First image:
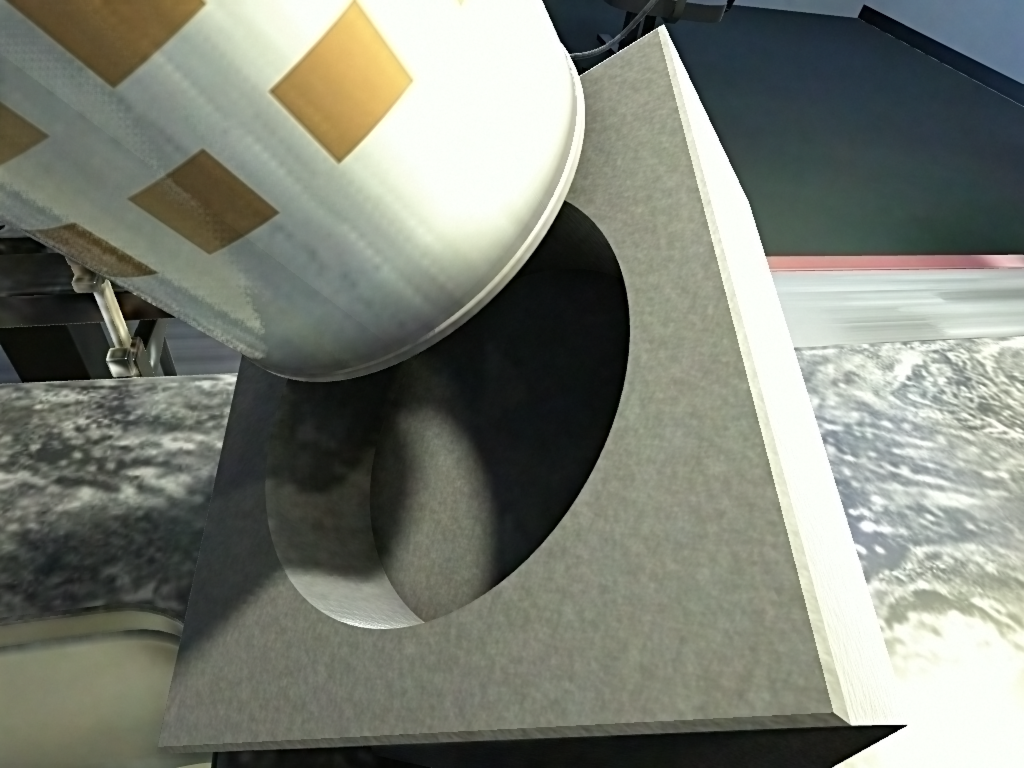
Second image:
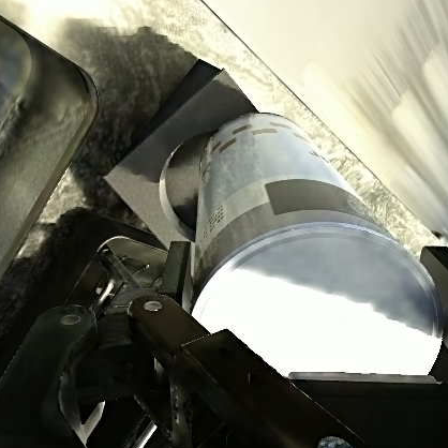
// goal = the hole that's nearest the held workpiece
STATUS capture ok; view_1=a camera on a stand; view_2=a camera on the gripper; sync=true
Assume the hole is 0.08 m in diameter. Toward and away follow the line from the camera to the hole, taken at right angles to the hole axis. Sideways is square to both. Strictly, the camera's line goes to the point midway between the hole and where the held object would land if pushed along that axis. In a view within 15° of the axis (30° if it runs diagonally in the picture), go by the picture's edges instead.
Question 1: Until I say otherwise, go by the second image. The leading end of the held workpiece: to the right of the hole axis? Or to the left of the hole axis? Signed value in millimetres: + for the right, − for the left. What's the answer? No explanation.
+26.3
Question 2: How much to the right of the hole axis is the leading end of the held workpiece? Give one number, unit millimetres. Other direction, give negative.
+26.3
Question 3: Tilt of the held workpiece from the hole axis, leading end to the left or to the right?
Left
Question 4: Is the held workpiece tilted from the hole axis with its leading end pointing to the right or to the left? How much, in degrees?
Left, 3°
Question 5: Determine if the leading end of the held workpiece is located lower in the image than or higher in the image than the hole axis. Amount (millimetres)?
Higher, 15.6 mm
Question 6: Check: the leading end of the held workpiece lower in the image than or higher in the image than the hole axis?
Higher
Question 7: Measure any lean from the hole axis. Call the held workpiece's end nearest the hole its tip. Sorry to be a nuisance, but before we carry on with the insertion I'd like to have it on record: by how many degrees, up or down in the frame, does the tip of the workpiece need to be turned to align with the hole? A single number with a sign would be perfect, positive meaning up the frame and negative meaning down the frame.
-8°
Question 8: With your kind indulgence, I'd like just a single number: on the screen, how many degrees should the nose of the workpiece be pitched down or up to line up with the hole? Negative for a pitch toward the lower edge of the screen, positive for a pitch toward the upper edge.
-8°
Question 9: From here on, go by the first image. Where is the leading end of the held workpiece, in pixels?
(381, 184)
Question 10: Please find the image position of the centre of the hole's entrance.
(416, 382)
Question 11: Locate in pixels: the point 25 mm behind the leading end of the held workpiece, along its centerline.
(275, 69)
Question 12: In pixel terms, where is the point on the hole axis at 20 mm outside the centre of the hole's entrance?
(327, 329)
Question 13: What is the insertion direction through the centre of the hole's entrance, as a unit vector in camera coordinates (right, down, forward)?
[0.56, 0.39, 0.73]
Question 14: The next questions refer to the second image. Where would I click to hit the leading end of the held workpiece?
(258, 172)
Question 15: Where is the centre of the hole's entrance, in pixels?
(217, 191)
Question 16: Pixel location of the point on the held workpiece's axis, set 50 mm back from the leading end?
(266, 198)
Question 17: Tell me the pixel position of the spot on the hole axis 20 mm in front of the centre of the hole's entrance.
(216, 196)
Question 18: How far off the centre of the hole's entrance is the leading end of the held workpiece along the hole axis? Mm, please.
16.9 mm
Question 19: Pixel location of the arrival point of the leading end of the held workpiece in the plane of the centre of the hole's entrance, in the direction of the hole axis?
(257, 168)
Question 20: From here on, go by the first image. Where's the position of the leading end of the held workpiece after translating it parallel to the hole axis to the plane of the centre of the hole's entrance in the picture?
(444, 239)
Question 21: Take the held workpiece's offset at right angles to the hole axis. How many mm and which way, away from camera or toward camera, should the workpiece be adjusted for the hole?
18.9 mm toward the camera.
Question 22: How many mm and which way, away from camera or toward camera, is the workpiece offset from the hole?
18.9 mm away from the camera.
